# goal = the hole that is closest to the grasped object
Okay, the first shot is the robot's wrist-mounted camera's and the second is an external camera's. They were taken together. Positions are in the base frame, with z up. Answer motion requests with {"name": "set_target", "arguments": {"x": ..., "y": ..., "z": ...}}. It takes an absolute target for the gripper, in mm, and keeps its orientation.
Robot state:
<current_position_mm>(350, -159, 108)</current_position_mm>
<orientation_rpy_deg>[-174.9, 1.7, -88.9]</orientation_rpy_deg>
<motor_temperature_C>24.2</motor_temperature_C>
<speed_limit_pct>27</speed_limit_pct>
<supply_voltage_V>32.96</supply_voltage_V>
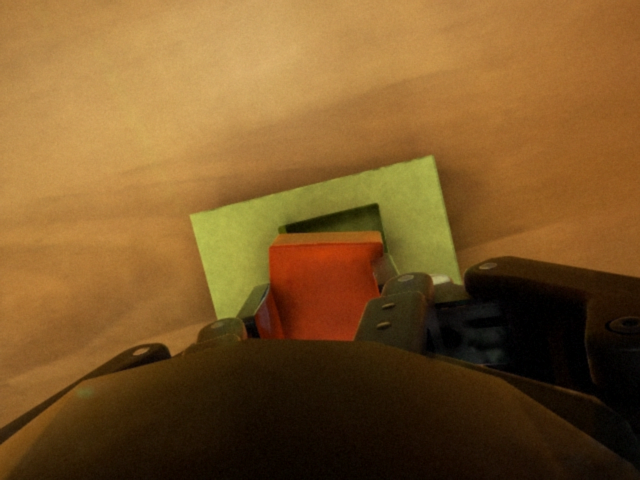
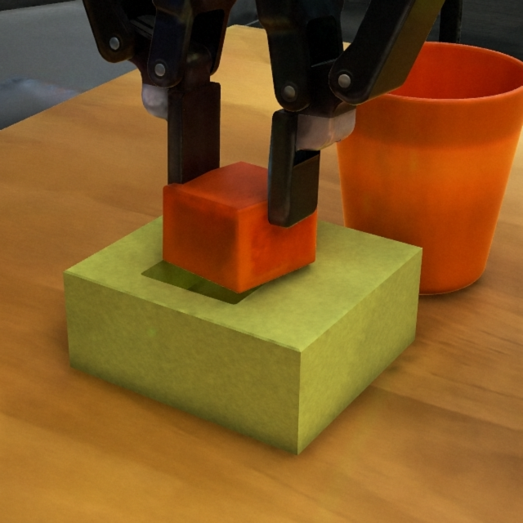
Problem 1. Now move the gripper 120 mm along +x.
{"name": "set_target", "arguments": {"x": 470, "y": -159, "z": 108}}

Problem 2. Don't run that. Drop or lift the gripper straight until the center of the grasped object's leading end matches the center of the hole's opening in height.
{"name": "set_target", "arguments": {"x": 350, "y": -159, "z": 107}}
